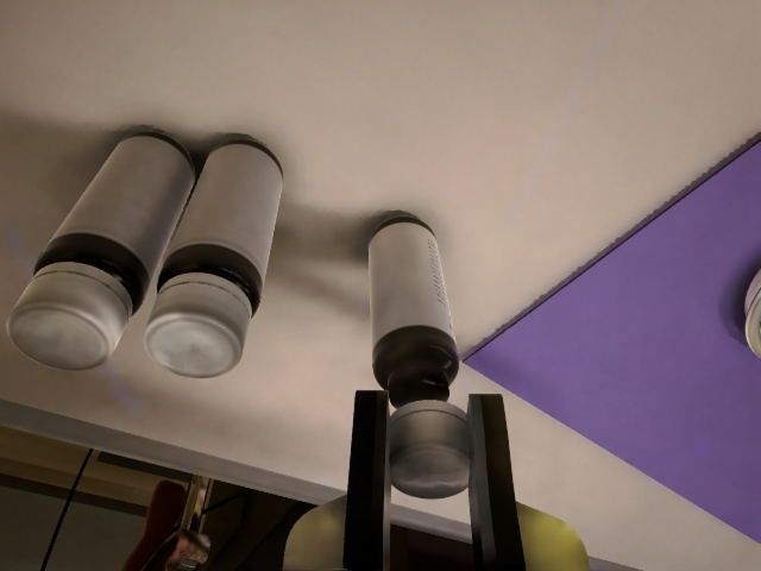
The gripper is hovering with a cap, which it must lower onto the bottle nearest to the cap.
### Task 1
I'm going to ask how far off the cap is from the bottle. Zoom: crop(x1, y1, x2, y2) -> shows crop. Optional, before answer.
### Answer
crop(350, 350, 510, 510)
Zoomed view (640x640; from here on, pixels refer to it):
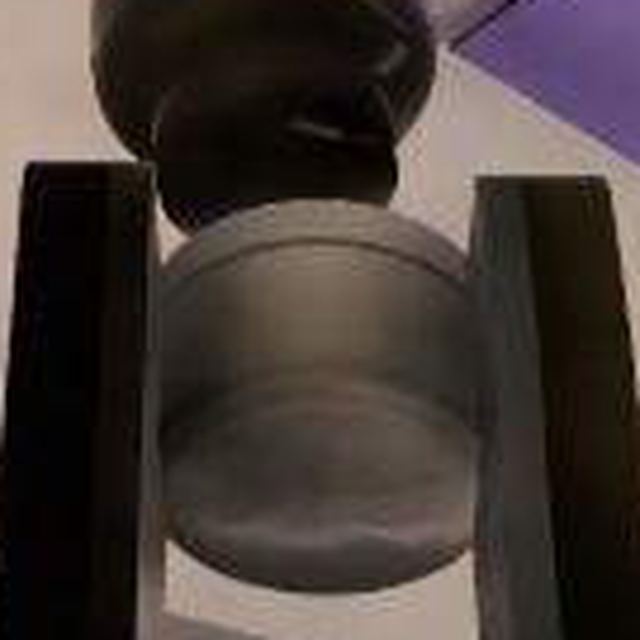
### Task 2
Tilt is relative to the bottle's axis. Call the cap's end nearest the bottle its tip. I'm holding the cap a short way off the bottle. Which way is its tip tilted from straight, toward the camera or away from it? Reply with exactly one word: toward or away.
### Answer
away
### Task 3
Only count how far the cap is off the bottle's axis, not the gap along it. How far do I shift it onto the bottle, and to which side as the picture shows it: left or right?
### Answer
1.6 mm to the left
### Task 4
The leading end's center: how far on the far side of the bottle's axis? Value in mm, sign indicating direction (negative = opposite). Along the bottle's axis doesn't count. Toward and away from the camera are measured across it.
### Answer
0.7
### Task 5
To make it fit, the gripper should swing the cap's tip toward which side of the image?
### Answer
Left
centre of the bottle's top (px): [277, 183]
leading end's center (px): [317, 312]
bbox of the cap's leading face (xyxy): [148, 195, 489, 418]
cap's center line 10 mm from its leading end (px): [321, 447]
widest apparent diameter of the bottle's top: 244 px
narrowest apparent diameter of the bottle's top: 152 px
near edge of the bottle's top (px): [268, 104]
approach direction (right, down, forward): [-0.04, -0.65, 0.76]
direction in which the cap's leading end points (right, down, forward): [0.05, -0.59, 0.81]
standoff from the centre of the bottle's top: 9.8 mm
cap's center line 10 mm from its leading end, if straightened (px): [335, 455]
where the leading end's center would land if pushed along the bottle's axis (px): [302, 187]
